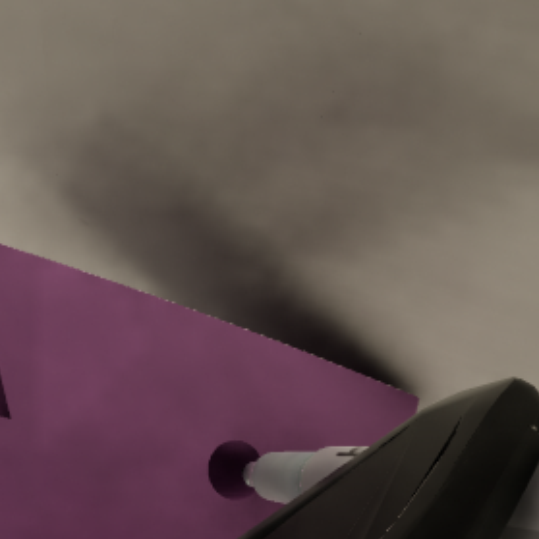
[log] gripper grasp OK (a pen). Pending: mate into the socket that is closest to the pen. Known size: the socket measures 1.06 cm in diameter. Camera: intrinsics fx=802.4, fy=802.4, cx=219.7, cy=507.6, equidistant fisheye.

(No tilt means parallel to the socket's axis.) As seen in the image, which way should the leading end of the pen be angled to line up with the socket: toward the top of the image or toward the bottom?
bottom

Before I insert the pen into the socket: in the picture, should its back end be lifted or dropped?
Lifted

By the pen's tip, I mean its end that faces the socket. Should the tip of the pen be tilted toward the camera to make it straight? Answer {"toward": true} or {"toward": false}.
{"toward": true}

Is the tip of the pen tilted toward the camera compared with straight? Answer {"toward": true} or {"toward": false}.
{"toward": false}

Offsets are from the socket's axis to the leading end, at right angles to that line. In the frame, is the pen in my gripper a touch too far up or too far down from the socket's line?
down

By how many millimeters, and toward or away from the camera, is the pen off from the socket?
1.8 mm away from the camera.

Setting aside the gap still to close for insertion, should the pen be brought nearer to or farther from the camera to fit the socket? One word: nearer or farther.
nearer

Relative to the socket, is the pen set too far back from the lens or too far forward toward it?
Too far back from the lens, 1.8 mm.
